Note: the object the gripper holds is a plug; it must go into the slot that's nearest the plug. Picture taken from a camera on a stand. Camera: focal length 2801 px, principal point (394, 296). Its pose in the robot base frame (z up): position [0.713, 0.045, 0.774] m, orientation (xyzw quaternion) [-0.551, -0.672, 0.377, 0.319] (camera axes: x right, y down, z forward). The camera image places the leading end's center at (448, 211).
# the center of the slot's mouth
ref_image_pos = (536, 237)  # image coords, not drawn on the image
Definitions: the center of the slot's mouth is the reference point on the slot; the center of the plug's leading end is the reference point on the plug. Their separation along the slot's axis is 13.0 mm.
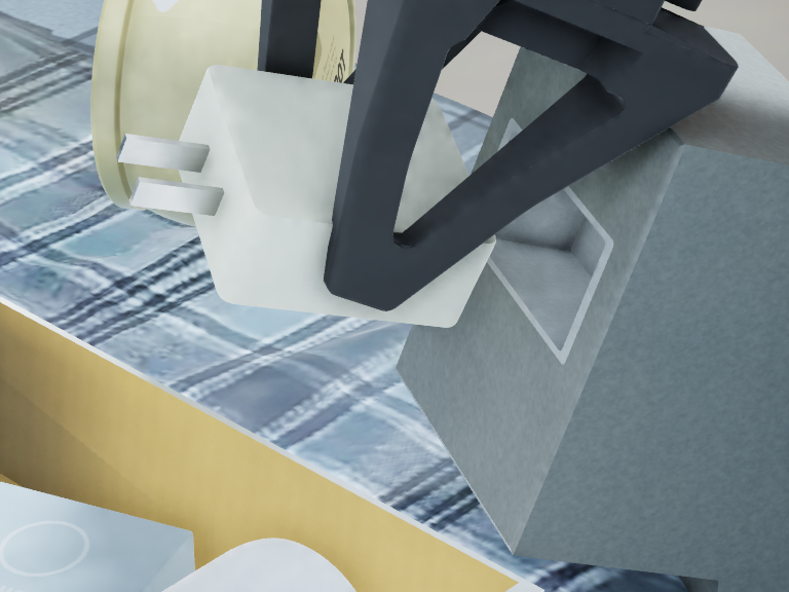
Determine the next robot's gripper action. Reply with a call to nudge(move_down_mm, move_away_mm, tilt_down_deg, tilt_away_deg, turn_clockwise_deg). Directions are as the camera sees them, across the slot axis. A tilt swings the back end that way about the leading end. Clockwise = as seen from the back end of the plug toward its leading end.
nudge(2.0, -12.9, -3, -1, -12)

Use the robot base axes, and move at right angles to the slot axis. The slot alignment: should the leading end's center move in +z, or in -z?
+z

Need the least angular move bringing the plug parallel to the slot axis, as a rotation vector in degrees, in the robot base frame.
[-2, -1, 0]

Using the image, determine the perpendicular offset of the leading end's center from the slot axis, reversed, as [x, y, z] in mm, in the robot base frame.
[10.4, 7.2, 3.1]

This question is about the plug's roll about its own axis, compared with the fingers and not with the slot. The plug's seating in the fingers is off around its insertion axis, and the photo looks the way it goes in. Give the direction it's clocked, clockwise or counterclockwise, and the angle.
clockwise, 11.4°

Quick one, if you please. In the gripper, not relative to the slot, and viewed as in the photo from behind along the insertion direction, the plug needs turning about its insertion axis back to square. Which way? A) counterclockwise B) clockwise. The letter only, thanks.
A

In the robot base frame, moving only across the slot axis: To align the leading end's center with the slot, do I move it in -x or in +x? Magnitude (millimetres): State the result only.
10.4 mm +x

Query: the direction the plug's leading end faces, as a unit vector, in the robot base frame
[-0.47, 0.83, -0.29]
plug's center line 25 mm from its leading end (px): (330, 195)
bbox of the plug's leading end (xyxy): [399, 97, 501, 329]
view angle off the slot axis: 61.4°
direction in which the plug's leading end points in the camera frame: [0.90, 0.10, 0.42]
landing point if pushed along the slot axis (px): (507, 221)
